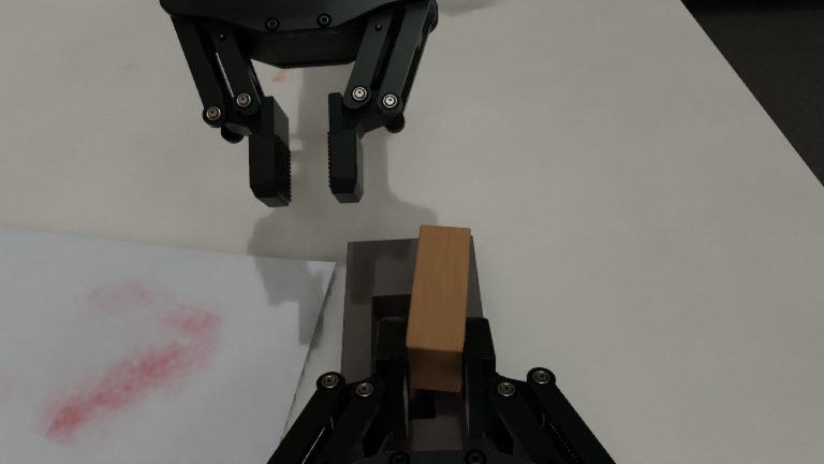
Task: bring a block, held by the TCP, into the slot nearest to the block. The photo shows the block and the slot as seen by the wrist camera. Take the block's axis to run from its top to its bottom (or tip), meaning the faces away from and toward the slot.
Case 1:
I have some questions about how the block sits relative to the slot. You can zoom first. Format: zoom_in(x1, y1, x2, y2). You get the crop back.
zoom_in(330, 244, 550, 464)
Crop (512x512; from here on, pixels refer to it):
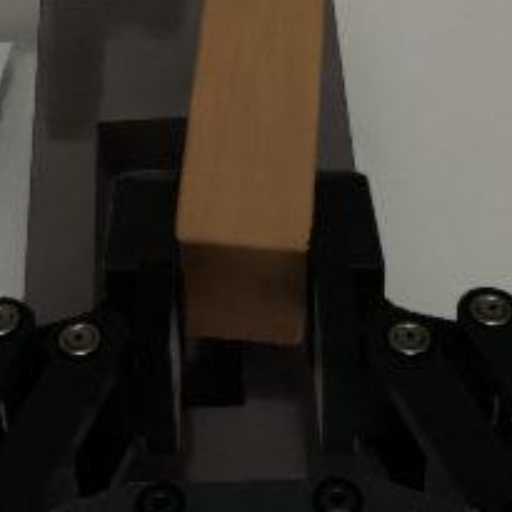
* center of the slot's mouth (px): (165, 252)
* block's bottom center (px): (253, 197)
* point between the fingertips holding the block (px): (241, 198)
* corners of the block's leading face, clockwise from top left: (211, 67), (317, 75), (301, 347), (179, 335)
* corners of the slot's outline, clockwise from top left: (96, 121), (228, 114), (245, 405), (91, 413)
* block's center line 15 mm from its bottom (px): (254, 146)
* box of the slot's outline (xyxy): [91, 114, 245, 413]
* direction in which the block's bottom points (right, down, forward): [0.03, 0.61, 0.79]
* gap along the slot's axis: 0.0133 m
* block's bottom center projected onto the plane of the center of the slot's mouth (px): (254, 240)

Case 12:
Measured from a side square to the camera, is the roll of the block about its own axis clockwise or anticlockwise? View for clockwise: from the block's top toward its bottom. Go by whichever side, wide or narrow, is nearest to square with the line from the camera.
clockwise

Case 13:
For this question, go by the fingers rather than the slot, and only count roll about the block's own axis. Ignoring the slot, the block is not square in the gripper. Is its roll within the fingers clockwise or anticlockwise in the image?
Clockwise

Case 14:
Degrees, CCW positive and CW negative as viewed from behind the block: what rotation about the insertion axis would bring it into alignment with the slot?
8°

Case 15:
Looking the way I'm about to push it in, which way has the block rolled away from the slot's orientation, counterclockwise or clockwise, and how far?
Clockwise, 8°.

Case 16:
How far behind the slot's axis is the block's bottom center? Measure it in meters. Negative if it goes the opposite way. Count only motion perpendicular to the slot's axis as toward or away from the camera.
0.0008

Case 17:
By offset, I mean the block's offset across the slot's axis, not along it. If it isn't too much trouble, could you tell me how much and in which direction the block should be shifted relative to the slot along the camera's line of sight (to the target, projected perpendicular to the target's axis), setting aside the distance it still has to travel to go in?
0.8 mm toward the camera

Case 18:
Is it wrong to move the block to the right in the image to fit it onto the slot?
Yes

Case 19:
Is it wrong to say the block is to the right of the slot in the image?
No

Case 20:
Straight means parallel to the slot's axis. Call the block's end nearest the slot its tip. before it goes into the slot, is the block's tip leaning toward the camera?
no
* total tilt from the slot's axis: 3°
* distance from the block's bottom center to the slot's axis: 0.0141 m
